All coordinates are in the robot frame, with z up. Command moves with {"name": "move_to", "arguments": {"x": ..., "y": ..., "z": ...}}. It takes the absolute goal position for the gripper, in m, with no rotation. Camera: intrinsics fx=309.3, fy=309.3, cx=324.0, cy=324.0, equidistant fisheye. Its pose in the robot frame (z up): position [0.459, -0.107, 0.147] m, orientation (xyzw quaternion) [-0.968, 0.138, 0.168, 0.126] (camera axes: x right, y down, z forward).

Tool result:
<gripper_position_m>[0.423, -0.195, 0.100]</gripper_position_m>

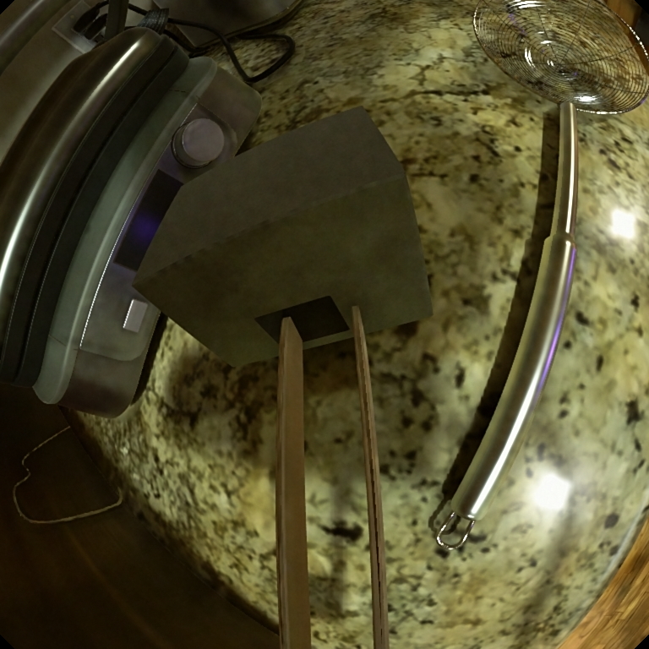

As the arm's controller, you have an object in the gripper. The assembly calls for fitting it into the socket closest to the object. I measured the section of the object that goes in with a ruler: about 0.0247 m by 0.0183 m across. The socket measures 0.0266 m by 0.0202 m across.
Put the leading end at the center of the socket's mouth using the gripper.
{"name": "move_to", "arguments": {"x": 0.416, "y": -0.193, "z": 0.102}}
